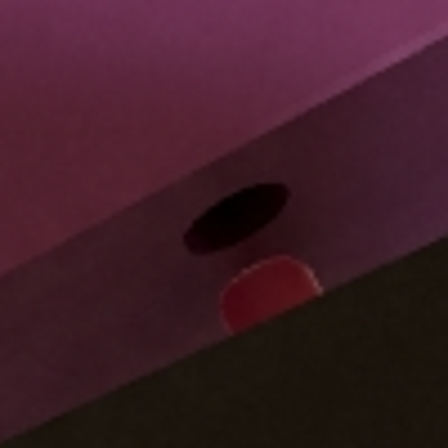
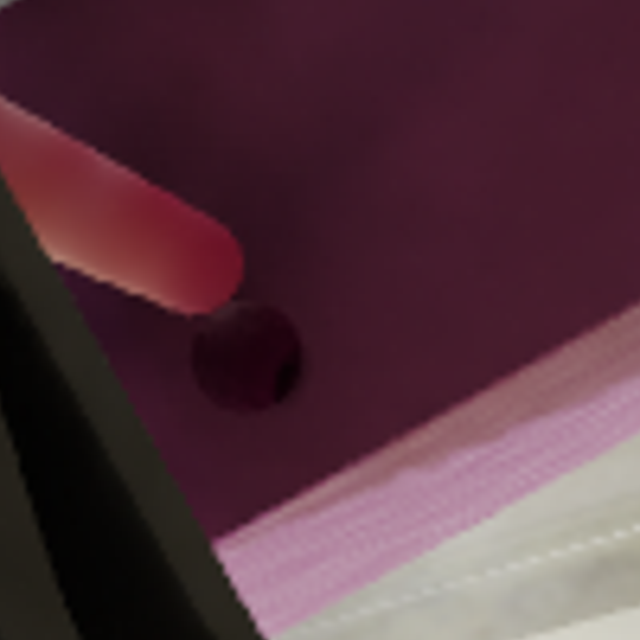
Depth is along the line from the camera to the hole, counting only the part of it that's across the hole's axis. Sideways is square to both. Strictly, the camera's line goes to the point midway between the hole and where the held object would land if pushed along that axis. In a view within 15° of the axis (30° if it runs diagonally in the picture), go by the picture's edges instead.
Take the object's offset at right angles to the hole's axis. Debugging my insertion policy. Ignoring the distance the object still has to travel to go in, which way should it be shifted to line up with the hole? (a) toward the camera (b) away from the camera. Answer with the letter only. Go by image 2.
a

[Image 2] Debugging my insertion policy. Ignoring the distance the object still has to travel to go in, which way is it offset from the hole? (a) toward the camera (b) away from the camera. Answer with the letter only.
b

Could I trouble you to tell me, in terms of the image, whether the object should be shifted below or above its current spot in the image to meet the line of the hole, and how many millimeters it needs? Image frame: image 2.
Below, 3 mm

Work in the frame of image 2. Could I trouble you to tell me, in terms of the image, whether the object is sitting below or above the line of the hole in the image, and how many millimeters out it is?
Above, 3 mm

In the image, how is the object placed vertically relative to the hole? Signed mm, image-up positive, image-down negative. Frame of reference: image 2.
+3 mm
